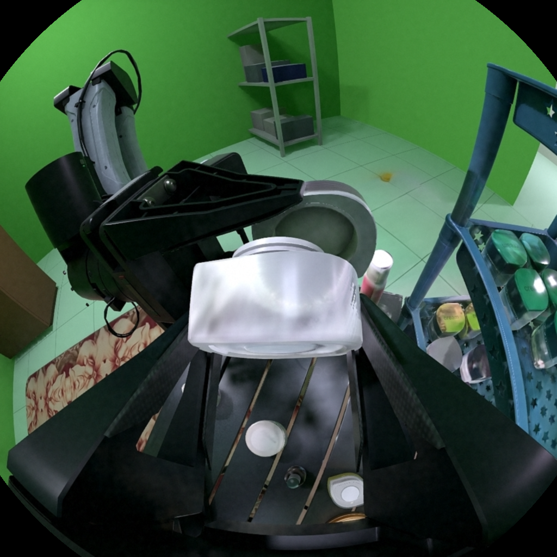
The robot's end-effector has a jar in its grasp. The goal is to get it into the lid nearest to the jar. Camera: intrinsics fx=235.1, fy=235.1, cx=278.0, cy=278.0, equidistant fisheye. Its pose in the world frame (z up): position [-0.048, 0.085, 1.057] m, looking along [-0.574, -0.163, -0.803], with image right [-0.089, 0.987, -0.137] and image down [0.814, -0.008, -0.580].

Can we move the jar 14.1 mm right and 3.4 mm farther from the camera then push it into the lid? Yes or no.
No. Tilt the jar's tail end 5 degrees left and 20 degrees closer to the camera, pivoting on its leading end. Then make that move, and slide it straight in.
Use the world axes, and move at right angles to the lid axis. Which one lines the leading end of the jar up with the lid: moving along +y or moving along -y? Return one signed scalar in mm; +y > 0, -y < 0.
13.6
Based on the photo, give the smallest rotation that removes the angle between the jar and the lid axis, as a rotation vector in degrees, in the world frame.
[1, -20, -3]
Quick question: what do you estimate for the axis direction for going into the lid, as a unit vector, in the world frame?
[-0.99, -0.01, -0.15]
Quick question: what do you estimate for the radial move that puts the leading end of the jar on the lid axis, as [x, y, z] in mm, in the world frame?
[0.6, 13.6, -4.9]
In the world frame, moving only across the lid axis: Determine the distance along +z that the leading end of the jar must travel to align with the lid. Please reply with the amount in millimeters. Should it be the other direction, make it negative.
-4.9
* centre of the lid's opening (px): (315, 244)
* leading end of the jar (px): (279, 263)
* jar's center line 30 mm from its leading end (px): (279, 344)
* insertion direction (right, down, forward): [0.10, -0.72, 0.69]
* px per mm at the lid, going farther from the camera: 1.8
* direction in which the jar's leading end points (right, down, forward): [0.00, -0.91, 0.41]
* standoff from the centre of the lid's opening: 17.4 mm
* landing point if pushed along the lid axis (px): (283, 236)
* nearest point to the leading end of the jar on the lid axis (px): (315, 272)
